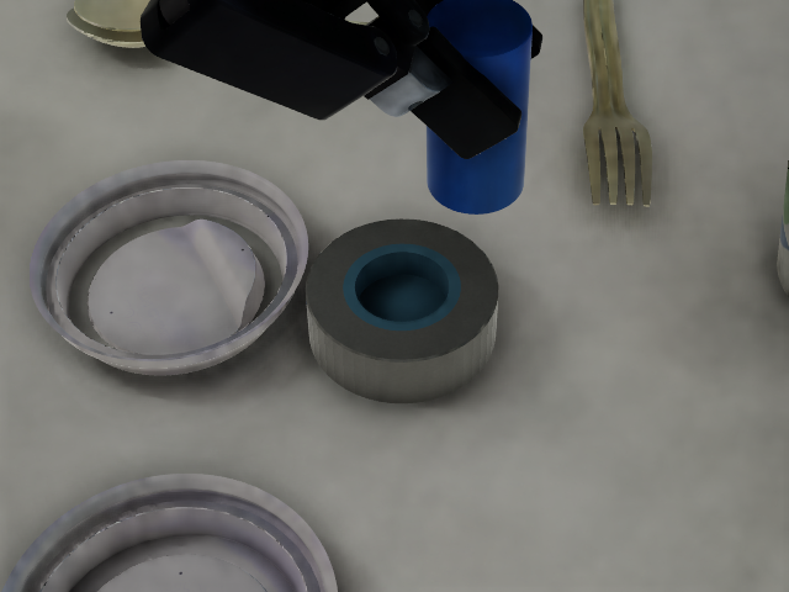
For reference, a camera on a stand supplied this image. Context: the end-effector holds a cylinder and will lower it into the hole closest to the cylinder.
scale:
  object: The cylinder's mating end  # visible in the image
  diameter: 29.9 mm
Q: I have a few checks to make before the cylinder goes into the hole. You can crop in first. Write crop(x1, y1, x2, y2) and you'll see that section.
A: crop(330, 0, 740, 410)
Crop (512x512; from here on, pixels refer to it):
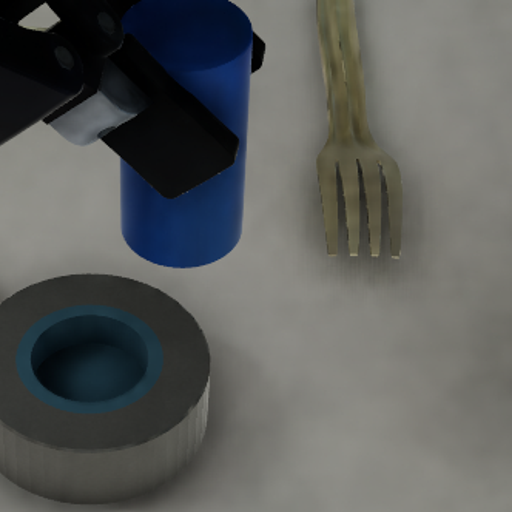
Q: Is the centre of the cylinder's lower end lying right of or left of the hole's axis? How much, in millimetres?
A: 23 mm right
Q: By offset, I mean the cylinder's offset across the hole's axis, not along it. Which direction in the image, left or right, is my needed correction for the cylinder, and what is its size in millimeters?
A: Left, 23 mm
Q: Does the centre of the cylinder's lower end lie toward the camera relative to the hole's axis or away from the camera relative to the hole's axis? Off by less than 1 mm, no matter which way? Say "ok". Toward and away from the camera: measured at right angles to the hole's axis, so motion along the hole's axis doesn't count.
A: Away
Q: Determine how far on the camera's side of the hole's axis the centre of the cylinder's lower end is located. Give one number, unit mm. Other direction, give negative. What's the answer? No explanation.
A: -8
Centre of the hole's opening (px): (89, 357)
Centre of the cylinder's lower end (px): (181, 226)
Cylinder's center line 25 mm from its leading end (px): (183, 148)
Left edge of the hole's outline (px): (30, 356)
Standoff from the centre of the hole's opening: 39 mm
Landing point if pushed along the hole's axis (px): (176, 336)
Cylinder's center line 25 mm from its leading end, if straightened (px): (184, 149)
